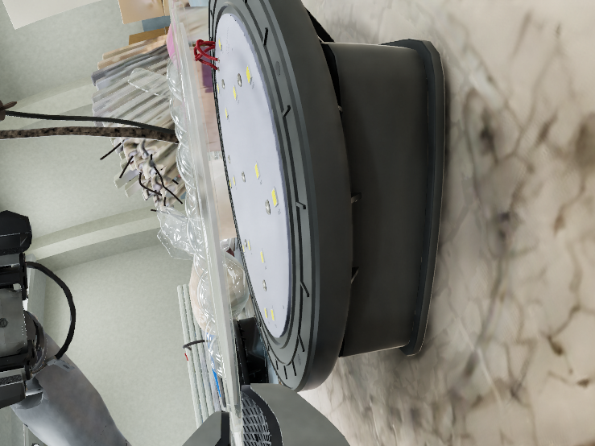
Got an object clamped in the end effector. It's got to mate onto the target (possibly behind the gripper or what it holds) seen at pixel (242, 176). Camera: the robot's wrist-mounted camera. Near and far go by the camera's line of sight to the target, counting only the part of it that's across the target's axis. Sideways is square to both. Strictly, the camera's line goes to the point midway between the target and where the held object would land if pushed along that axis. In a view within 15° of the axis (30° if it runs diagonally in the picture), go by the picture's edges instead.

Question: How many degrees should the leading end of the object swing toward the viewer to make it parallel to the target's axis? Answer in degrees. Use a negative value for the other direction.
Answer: 0
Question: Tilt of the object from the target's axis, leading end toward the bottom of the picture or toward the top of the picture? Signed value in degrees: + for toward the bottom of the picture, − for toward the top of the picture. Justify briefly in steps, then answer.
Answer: Leading end at [206, 213]
10 mm back along its center line: [185, 217]
If it were straight, that would be at [185, 218]
The difference has a component of 0.9 px toward the top of the picture
At about 2.1 px/mm, that's 0.9 / 2.1 = 0.4 mm
Its back end leans asin(0.4 / 10) = 2° that way, so its leading end points toward the bottom of the picture
Answer: 2
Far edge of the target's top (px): [228, 183]
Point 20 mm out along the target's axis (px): [200, 183]
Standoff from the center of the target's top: 19.5 mm
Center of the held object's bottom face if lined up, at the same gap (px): [201, 183]
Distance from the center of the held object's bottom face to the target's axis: 14.8 mm
